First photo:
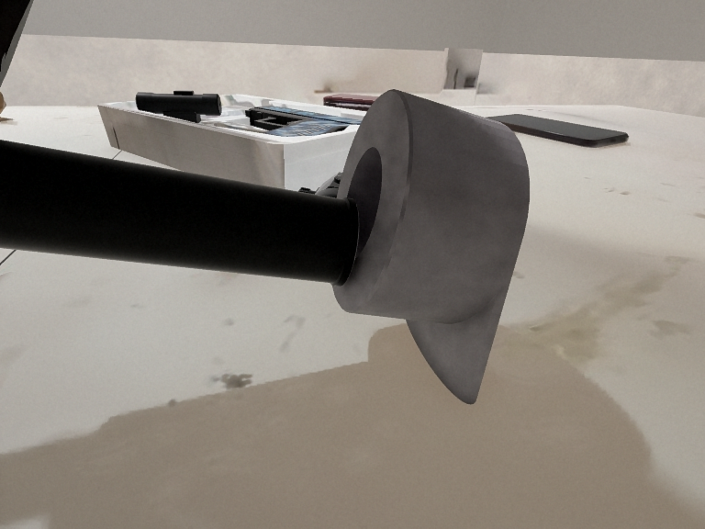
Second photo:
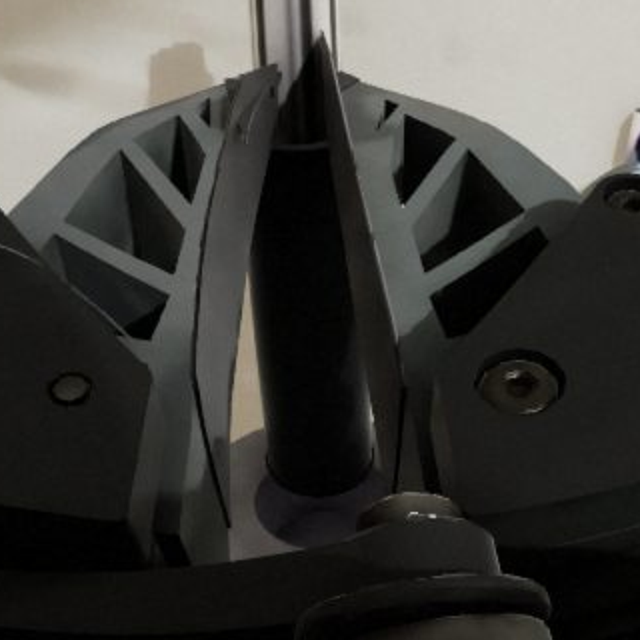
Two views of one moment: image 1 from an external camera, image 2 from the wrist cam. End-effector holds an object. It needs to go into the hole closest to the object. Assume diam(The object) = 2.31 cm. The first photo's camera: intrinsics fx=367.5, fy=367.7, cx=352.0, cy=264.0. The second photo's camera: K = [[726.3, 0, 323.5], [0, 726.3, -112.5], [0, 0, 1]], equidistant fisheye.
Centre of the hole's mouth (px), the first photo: (359,204)
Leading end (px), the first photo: (345,242)
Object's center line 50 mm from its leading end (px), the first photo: (132,212)
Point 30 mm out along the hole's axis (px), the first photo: (236,178)
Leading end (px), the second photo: (320,461)
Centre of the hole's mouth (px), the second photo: (323,499)
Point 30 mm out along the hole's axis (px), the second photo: (317,404)
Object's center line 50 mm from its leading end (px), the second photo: (308,280)
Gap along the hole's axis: 0.001 m
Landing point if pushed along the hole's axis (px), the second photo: (320,463)
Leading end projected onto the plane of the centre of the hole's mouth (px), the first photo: (348,243)

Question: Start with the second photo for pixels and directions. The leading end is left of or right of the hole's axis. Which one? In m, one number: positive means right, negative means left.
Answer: 0.000

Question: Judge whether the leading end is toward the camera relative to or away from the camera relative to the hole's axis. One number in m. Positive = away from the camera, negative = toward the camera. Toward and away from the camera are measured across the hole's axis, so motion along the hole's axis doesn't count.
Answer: 0.011

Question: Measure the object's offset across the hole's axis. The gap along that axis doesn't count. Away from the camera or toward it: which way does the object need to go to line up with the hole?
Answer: toward

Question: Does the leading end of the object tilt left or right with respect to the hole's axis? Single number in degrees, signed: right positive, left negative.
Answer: 0

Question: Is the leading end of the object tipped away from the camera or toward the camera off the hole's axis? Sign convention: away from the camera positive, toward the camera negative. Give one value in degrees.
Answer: -2
